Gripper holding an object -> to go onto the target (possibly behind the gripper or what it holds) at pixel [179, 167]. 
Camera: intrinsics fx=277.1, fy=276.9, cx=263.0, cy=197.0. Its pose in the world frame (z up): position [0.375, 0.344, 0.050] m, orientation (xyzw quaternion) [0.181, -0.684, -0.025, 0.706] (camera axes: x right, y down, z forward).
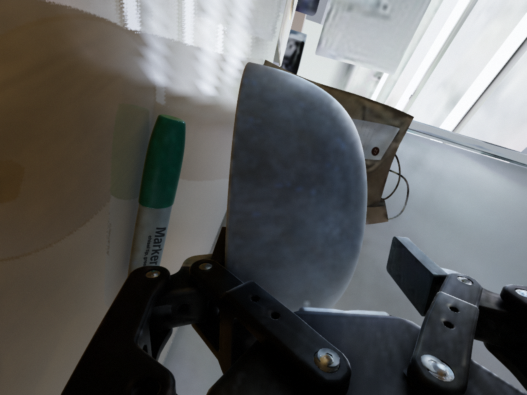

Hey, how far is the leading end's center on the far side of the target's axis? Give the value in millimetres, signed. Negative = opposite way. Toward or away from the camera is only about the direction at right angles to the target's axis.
+28.0

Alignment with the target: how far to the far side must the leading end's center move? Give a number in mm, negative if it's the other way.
-28.0

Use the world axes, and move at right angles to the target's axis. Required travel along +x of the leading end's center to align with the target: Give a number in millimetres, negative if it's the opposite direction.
+29.3

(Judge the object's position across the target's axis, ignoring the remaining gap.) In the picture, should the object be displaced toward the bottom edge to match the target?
No

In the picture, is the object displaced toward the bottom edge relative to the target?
Yes

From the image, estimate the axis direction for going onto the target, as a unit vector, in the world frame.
[0.00, 0.00, -1.00]

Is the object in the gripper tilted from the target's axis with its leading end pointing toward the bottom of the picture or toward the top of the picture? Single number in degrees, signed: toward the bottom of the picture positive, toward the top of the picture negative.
+13

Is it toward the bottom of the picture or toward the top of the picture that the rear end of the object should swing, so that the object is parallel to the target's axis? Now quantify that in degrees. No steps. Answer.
13° down

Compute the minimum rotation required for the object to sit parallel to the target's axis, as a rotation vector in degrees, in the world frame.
[-13, -3, 0]

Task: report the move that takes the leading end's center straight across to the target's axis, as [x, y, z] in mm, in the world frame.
[29.3, -3.2, 0.0]

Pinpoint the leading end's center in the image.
[242, 201]

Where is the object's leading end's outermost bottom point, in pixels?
[233, 327]

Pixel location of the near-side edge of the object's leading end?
[226, 202]

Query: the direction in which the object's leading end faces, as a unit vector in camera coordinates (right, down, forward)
[-1.00, -0.07, 0.00]

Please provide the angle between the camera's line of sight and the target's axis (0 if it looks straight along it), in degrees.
72

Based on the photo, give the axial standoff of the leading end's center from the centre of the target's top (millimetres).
40.2

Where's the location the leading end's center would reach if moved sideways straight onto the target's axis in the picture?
[243, 186]

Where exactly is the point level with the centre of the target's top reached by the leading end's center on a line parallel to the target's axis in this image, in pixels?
[187, 184]

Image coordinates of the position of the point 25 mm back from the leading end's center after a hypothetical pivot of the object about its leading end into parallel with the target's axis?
[277, 211]
